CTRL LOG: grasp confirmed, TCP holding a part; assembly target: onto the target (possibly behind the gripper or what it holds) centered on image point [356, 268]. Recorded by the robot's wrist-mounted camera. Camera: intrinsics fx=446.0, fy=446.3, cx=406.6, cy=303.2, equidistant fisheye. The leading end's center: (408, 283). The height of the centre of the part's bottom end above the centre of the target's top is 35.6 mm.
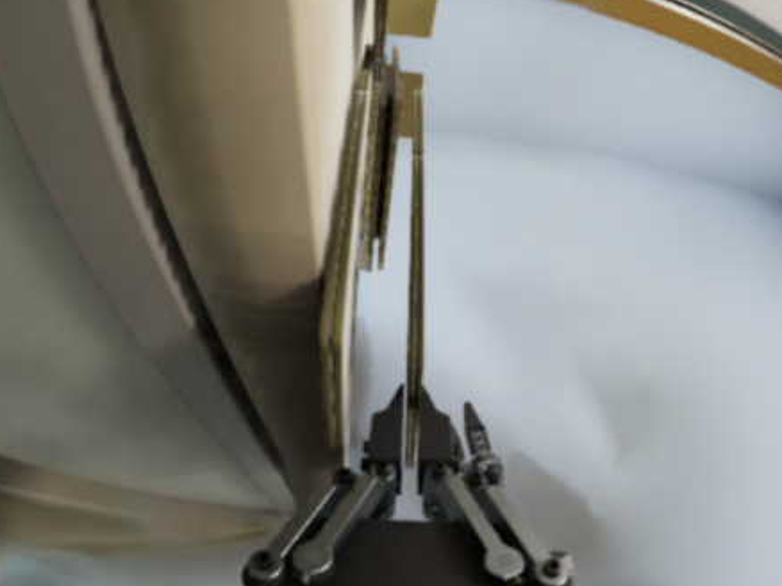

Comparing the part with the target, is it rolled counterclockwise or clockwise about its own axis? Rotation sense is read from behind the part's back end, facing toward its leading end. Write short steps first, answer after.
Across its leading end, its midline runs from (404, 433) to (411, 182)
Matched to the target, that would run from (405, 425) to (411, 194)
So it's rolled about 7° counterclockwise
So: Counterclockwise
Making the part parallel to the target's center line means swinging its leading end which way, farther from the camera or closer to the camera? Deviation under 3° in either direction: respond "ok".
Closer
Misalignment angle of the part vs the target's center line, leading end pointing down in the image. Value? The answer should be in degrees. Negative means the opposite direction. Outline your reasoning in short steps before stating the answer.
Leading end at (408, 283)
10 mm back along its center line: (423, 283)
If it were straight, that would be at (423, 284)
The difference has a component of 0.6 px up in the image
At about 1.48 px/mm, that's 0.6 / 1.48 = 0.4 mm
Its back end leans asin(0.4 / 10) = 2° that way, so its leading end points down in the image
So: 2
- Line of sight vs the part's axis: 90°
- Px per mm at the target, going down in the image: 1.6
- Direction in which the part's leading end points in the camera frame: [-1.00, -0.02, 0.01]
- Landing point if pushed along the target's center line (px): (356, 280)
